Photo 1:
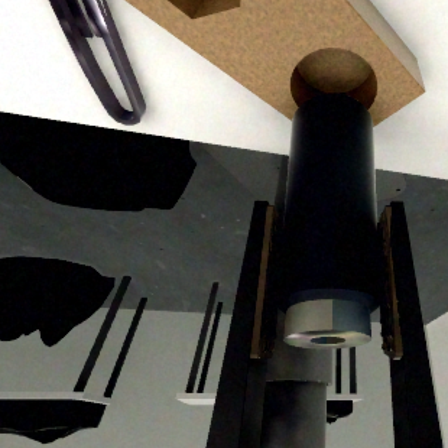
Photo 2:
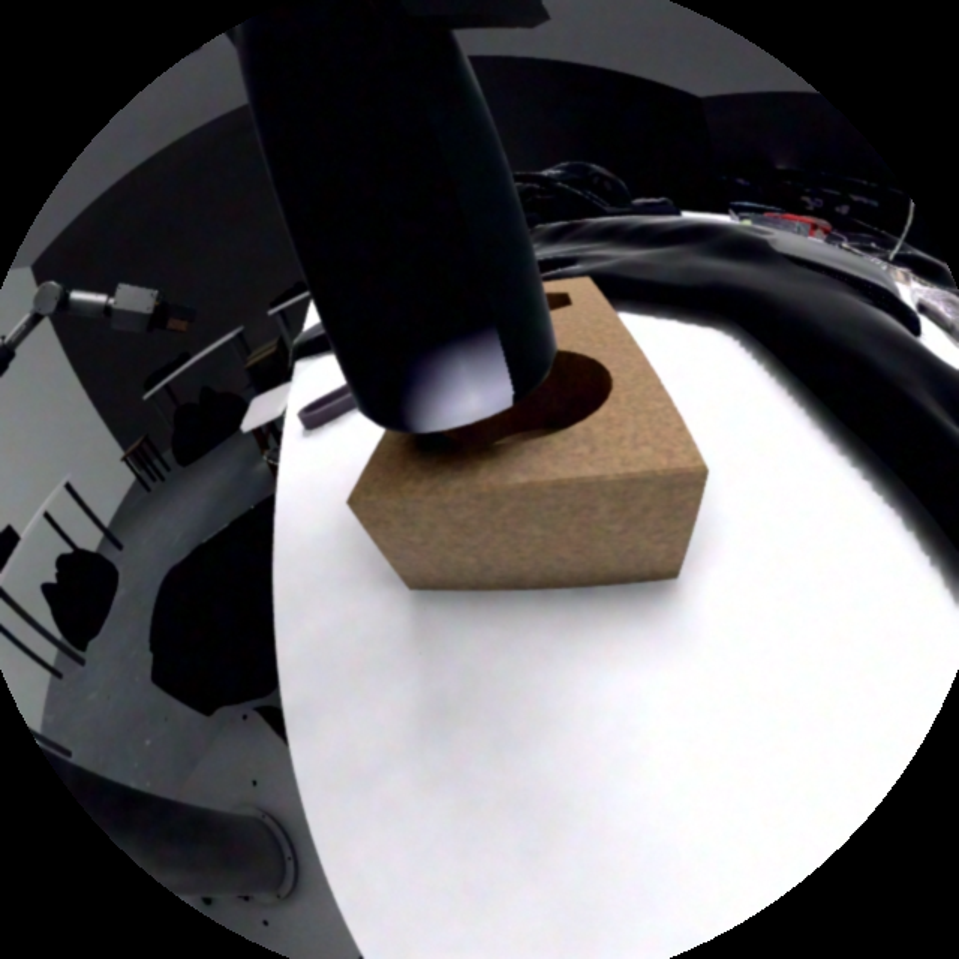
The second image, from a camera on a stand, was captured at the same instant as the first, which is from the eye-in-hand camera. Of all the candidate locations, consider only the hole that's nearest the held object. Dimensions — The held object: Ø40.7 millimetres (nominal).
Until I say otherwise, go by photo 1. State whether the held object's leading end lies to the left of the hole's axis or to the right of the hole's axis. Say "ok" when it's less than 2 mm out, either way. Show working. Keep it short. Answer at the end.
Leading end at [332, 123], hole at [333, 89]
Gap along the axis ≈ 9.3 mm
Pushed straight in, it lands at [333, 112]
Its miss has a component of 0.4 px to the left
Scale that way ≈ 1.96 px/mm
Offset = 0.4 / 1.96 = 0.2 mm
=> ok

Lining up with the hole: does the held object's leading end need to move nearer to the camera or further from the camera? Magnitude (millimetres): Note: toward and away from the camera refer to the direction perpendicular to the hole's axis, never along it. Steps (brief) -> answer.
Photo 1: leading end at [332, 123], hole at [333, 89]
Photo 2: leading end at [457, 376], hole at [518, 386]
Let g be the gap along the axis, d the offset away from photo 1's camera, and s the offset to the right in photo 1
s ≈ -0.2 mm
In photo 1 it looks 16.6 mm out along the axis: 0.57 g + 0.82 d = 16.6
In photo 2 it looks 4.7 mm out along the axis: 0.89 g - 0.26 d - 0.37 s = 4.7
Solving: g = 9.2 mm, d = 13.8 mm
=> 13.8 mm nearer
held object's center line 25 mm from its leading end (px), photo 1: [332, 160]
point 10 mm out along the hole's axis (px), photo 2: [508, 346]
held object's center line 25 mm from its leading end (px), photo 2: [417, 256]
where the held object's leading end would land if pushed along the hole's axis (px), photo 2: [469, 414]

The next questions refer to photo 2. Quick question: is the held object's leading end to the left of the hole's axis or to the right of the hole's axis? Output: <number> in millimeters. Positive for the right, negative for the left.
-11.9

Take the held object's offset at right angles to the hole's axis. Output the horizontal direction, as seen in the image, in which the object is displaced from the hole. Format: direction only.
left
